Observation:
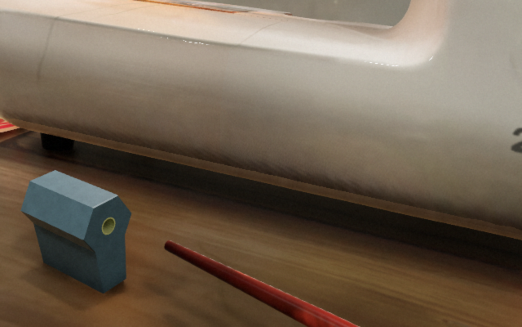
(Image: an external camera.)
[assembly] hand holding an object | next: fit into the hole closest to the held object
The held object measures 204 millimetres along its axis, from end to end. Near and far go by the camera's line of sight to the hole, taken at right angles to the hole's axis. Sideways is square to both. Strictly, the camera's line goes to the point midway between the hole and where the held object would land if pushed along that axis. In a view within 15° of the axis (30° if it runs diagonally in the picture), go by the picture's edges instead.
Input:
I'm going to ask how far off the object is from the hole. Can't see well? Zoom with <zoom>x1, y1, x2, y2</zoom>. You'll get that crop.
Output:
<zoom>80, 130, 230, 280</zoom>
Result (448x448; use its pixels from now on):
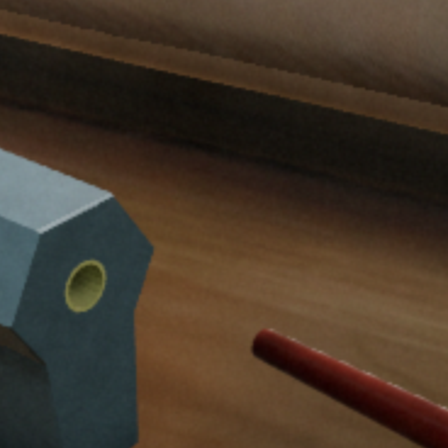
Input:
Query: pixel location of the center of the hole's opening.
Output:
[85, 286]
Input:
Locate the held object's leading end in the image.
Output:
[257, 340]
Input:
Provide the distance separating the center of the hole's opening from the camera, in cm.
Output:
21.5 cm
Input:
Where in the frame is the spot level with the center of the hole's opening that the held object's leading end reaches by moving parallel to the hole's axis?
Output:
[128, 285]
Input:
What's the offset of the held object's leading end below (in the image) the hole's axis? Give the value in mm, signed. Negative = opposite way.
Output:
-2
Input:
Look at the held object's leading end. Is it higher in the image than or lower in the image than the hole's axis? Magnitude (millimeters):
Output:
higher, 2 mm
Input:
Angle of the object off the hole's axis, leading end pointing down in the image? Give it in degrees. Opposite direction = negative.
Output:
-3
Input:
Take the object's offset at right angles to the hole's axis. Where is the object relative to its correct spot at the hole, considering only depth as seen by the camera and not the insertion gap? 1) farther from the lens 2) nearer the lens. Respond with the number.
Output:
1
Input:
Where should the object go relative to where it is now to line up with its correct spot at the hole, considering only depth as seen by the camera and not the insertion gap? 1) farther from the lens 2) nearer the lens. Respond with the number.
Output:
2
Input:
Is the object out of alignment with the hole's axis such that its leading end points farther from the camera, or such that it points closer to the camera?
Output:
farther
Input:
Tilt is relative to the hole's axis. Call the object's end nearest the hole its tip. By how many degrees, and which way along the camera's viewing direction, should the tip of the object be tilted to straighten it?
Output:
3° toward the camera
